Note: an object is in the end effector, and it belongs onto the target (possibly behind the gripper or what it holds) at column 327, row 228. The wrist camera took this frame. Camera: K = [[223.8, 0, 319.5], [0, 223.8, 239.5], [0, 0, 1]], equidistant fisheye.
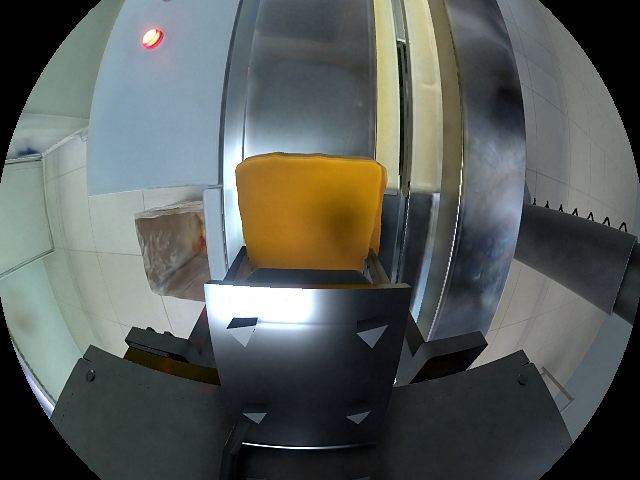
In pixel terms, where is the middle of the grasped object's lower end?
(307,226)
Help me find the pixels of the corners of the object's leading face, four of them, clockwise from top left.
(242,151), (377,157), (355,283), (254,279)
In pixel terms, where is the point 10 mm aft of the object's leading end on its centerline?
(306,235)
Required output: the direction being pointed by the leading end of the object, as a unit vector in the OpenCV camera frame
[-0.04, -0.51, 0.86]
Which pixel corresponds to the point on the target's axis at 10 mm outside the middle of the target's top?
(328,232)
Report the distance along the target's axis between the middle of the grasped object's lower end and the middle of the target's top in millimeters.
Unclear when looking along the axis: probably 17 to 32 mm. A side view would settle it.
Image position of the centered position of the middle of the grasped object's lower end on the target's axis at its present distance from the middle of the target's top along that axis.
(329,236)
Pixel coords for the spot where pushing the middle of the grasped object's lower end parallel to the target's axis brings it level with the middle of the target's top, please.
(307,219)
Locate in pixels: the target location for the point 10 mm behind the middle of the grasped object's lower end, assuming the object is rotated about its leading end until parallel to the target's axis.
(306,230)
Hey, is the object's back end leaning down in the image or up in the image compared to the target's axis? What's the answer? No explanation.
down
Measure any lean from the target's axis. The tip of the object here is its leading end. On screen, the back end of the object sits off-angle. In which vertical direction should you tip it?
Up
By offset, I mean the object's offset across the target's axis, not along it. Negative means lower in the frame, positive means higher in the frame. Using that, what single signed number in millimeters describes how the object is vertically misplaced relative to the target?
+6.2 mm
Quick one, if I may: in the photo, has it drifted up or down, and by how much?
Up, 6.2 mm
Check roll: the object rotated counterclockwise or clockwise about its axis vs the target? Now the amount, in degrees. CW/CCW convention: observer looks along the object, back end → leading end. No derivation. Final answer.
1° counterclockwise
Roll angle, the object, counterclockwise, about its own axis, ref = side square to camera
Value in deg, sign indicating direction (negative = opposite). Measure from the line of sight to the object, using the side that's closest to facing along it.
0
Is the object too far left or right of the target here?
left
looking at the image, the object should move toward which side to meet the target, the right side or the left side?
the right side
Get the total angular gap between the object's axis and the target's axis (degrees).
15
